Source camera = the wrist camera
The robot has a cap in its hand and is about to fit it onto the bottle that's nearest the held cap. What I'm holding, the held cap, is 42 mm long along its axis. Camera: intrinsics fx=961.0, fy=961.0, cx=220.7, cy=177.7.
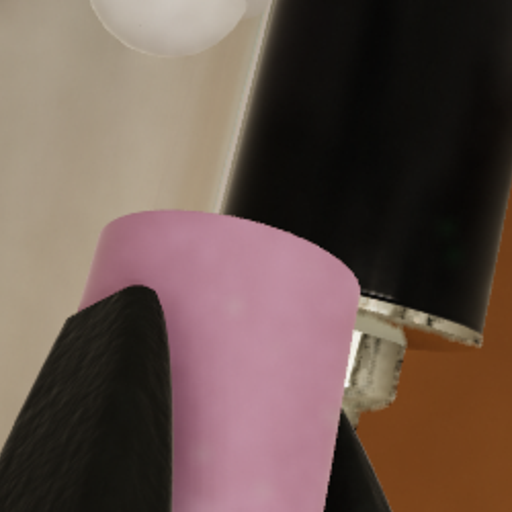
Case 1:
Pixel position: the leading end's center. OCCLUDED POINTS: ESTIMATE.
(228, 268)
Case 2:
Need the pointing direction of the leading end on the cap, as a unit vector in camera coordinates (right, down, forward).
[0.21, -0.88, 0.43]
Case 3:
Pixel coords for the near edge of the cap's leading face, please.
(250, 219)
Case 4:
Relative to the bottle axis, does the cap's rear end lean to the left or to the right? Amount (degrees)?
0 degrees
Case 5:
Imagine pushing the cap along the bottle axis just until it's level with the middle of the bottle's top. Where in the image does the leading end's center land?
(274, 79)
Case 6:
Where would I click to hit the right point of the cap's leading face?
(355, 301)
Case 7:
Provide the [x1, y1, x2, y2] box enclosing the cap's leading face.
[98, 208, 360, 318]
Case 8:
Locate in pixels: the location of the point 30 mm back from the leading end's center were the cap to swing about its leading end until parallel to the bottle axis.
(174, 488)
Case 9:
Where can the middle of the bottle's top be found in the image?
(148, 50)
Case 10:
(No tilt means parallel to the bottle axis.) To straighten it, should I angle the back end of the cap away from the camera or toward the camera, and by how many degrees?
Away from the camera, 15 degrees
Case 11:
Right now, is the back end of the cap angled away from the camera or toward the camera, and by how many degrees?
Toward the camera, 15 degrees
